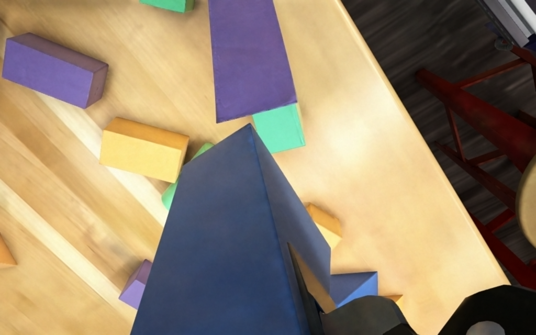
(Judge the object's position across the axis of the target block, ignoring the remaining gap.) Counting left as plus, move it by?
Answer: -2 mm
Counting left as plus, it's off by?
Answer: 2 mm
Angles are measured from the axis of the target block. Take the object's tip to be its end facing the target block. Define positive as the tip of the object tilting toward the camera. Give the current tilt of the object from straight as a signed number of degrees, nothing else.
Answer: -8
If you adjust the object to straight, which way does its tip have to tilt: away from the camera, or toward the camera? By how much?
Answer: Toward the camera, 8 degrees
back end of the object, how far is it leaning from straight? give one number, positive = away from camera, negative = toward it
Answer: -8°
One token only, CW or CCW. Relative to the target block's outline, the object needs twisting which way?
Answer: CW
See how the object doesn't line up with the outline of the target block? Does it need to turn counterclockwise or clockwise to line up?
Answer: clockwise
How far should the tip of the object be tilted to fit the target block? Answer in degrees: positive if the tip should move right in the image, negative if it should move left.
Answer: +5°
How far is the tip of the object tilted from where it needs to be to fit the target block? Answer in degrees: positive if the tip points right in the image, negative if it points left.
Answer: -5°
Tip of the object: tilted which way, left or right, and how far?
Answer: 5° to the left
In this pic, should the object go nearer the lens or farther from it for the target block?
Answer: Nearer
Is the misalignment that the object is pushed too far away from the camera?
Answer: Yes
